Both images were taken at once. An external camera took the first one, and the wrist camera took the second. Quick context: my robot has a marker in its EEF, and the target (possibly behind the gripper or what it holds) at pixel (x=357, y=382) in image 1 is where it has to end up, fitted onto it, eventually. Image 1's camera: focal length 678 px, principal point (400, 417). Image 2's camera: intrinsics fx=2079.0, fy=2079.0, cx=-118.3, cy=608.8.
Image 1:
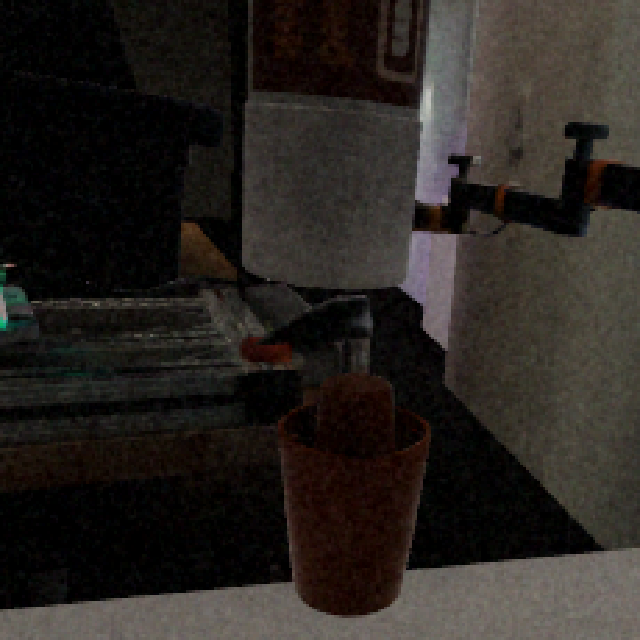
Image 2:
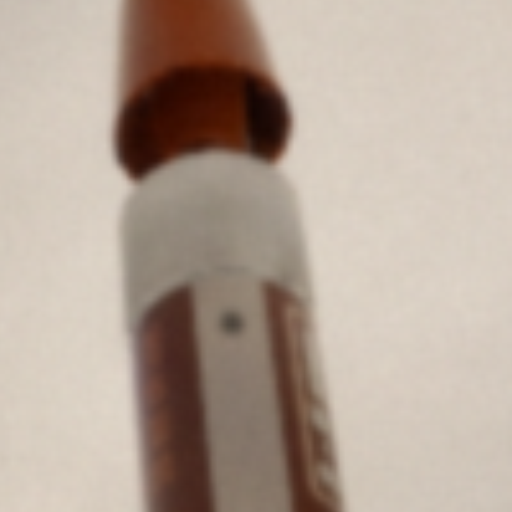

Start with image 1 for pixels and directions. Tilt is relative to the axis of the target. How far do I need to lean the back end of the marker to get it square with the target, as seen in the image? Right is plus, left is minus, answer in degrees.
-2°
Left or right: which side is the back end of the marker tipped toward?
Right
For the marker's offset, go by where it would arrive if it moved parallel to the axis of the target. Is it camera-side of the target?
Yes.
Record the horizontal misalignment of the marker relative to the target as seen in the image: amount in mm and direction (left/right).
4.0 mm left
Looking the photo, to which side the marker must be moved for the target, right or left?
Right
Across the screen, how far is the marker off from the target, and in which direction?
4.0 mm to the left
